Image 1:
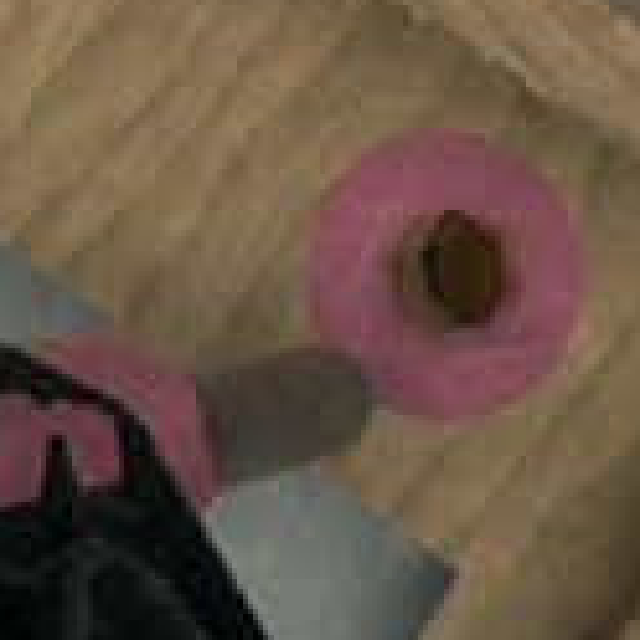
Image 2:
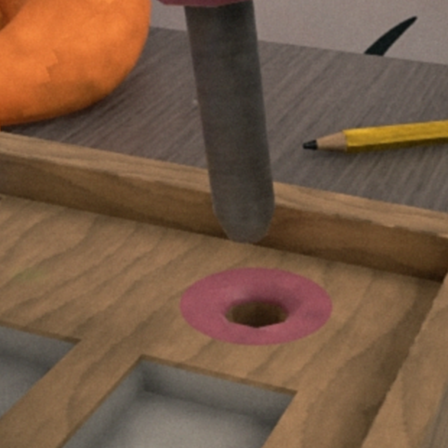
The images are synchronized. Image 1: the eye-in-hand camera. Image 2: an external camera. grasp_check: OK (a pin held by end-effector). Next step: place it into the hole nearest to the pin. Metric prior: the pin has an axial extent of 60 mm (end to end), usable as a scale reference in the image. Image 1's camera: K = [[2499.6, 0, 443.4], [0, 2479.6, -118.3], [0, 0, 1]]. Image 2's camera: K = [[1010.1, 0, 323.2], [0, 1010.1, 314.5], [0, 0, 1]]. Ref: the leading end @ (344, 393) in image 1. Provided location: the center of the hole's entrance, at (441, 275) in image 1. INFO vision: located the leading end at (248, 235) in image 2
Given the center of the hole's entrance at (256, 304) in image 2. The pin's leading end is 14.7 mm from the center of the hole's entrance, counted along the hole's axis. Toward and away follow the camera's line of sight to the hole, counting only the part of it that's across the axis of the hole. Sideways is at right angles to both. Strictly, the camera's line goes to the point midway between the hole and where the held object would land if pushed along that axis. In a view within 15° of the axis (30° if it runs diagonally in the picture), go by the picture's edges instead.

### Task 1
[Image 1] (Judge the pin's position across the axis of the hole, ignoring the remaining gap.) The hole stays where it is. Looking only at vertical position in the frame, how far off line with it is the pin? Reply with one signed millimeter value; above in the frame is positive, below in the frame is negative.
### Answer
-5.7 mm

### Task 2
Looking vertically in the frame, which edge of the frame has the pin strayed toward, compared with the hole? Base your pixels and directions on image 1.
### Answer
The bottom edge

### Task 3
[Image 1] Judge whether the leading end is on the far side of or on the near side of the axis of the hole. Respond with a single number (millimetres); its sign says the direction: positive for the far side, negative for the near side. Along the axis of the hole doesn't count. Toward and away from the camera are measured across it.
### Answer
4.7

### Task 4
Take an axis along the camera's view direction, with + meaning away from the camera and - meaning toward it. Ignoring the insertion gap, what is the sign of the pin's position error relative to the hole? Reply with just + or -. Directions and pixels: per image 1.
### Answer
+

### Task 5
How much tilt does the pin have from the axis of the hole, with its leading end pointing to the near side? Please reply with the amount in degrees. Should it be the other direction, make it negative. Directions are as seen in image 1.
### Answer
6

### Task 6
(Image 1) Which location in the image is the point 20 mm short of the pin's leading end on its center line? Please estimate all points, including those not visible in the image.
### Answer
(201, 432)

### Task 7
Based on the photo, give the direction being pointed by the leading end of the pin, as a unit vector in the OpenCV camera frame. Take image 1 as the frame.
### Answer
[0.41, 0.06, 0.91]

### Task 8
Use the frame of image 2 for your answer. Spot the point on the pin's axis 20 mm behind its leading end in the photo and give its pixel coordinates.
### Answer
(229, 88)

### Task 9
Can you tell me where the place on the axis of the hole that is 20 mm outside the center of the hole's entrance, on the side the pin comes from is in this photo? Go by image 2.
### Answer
(258, 175)

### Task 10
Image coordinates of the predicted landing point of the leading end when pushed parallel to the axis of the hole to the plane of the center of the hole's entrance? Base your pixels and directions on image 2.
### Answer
(247, 330)

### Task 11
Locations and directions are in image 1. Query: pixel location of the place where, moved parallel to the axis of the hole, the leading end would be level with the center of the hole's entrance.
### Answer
(409, 367)
